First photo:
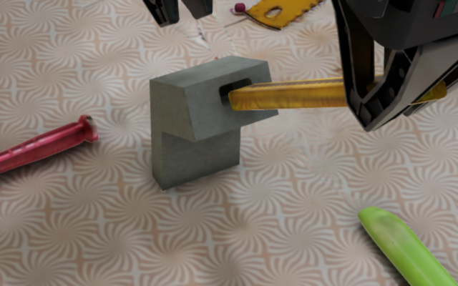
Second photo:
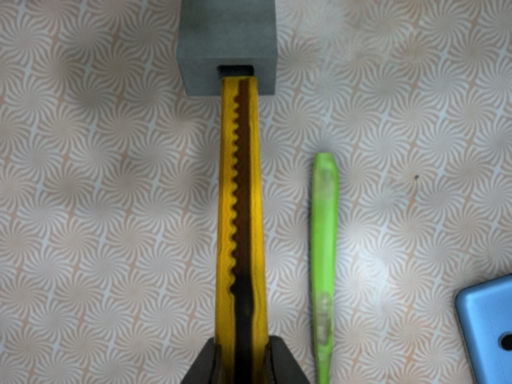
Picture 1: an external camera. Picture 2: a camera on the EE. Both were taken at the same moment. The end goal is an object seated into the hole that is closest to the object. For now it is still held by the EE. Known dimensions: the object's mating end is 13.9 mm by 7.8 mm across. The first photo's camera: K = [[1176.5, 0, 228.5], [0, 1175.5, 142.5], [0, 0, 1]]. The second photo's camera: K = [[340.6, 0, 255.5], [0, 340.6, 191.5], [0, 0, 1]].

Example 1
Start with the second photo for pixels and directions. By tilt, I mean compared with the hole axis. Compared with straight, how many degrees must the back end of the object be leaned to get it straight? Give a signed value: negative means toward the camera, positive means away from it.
+7.2°
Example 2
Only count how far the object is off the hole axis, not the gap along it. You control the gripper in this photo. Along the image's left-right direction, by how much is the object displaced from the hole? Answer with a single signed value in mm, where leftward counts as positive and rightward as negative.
-1.6 mm
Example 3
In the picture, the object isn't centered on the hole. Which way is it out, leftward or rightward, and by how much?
Rightward, 1.6 mm
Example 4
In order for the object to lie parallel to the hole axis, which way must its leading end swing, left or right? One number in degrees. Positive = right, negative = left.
+0.2
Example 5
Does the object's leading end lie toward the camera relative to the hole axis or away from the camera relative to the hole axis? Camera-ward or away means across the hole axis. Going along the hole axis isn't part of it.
away
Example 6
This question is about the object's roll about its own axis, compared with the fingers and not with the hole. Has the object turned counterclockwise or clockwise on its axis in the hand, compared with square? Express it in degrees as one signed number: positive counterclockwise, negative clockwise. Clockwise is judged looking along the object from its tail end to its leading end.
+1.1
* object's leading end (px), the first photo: x=244, y=97
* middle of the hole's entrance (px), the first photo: x=236, y=92
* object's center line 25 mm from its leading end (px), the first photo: x=272, y=95
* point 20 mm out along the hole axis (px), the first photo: x=259, y=97
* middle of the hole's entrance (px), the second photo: x=235, y=73
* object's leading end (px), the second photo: x=239, y=82
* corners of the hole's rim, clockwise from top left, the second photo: x=216, y=65, x=253, y=64, x=253, y=80, x=218, y=80
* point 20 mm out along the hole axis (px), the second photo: x=235, y=114
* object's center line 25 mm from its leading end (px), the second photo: x=239, y=131
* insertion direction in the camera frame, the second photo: [-0.02, -0.92, 0.39]
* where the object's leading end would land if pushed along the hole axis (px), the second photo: x=239, y=76
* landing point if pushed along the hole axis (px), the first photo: x=240, y=96
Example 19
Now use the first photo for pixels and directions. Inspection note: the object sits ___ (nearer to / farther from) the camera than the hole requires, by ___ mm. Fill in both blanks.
Farther from, 2.3 mm
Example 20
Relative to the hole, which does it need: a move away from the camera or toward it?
toward
